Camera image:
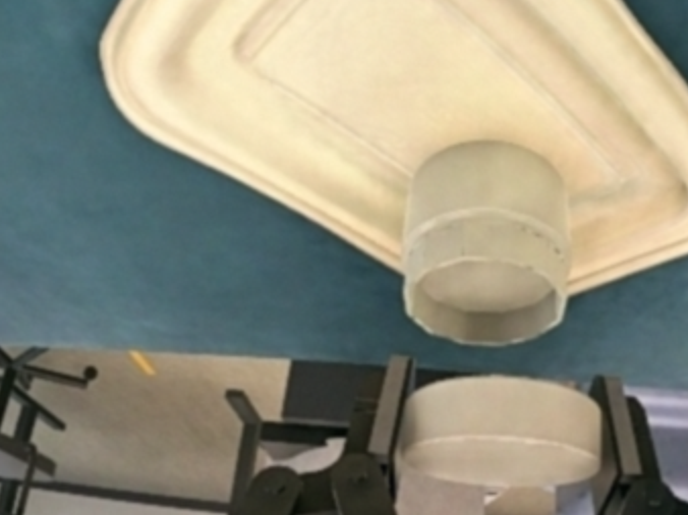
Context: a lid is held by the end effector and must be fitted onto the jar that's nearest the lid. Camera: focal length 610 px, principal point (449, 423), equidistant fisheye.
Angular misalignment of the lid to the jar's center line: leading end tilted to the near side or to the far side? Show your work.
Leading end at (503, 411)
10 mm back along its center line: (501, 445)
If it were straight, that would be at (502, 445)
The difference has a component of 1.0 px to the far side
At about 1.26 px/mm, that's 1.0 / 1.26 = 0.8 mm
Its back end leans asin(0.8 / 10) = 5° that way, so its leading end points to the near side
So: near side
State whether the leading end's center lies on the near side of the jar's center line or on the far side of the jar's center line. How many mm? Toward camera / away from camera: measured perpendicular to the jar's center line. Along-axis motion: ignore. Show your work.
Leading end at (503, 411), jar at (484, 306)
Gap along the axis ≈ 29.9 mm
Pushed straight on, it lands at (505, 318)
Its miss has a component of 11.8 px to the far side
Scale that way ≈ 1.81 px/mm
Offset = 11.8 / 1.81 = 6.5 mm
So: 6.5 mm to the far side
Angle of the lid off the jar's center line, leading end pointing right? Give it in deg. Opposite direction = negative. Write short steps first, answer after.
Leading end at (503, 411)
10 mm back along its center line: (501, 445)
If it were straight, that would be at (502, 445)
The difference has a component of 0.6 px left
At about 3.68 px/mm, that's 0.6 / 3.68 = 0.2 mm
Its back end leans asin(0.2 / 10) = 1° that way, so its leading end points right
So: 1
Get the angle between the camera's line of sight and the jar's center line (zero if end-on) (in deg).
57
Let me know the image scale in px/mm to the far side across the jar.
1.9
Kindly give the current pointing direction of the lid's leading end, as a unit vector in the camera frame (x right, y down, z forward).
[0.07, -0.95, 0.30]
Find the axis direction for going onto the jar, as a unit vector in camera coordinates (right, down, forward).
[0.06, -0.93, 0.37]
